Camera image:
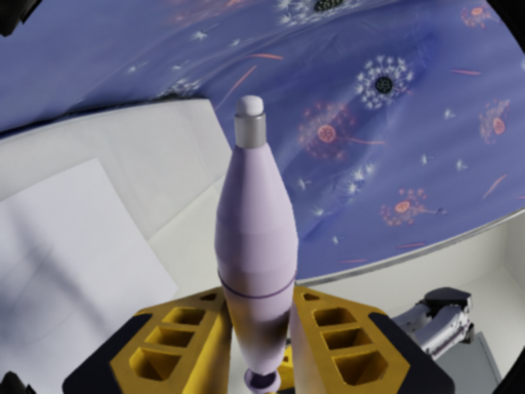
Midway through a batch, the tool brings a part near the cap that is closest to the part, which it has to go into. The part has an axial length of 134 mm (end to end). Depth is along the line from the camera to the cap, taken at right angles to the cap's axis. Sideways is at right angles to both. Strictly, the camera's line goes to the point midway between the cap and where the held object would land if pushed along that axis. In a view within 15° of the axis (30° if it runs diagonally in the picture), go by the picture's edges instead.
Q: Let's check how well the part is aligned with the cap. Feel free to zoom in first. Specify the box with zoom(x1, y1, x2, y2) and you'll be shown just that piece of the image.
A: zoom(180, 250, 320, 390)
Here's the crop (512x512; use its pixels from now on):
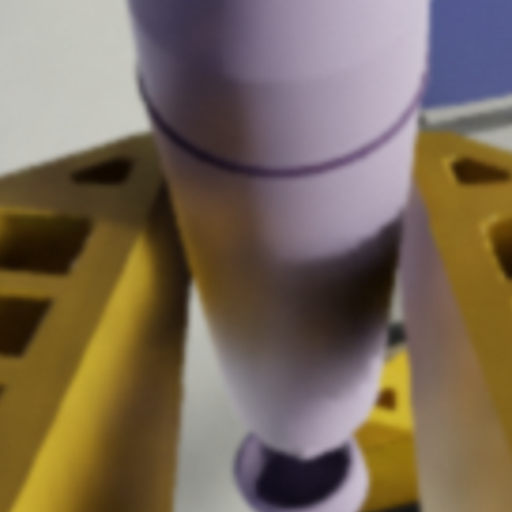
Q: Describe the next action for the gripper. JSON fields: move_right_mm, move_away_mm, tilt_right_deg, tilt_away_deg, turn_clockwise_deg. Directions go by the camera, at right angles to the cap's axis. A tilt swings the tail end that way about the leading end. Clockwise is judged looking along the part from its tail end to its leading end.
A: {"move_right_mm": -4.8, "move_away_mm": -0.4, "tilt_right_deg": -5, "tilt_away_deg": 13, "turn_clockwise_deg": 0}
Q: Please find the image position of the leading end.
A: (304, 410)
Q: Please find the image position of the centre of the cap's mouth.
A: (294, 461)
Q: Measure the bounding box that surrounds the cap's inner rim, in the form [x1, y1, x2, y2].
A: [240, 416, 349, 508]
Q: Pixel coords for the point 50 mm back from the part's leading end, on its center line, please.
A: (295, 280)
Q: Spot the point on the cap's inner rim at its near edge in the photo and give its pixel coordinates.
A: (314, 504)
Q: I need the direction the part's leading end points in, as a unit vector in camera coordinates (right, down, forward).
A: [0.02, 0.83, 0.56]
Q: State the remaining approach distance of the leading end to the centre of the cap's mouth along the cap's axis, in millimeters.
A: 16 mm
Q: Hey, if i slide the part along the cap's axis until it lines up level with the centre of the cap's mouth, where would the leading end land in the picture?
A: (320, 449)
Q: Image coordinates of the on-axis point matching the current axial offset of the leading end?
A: (276, 423)
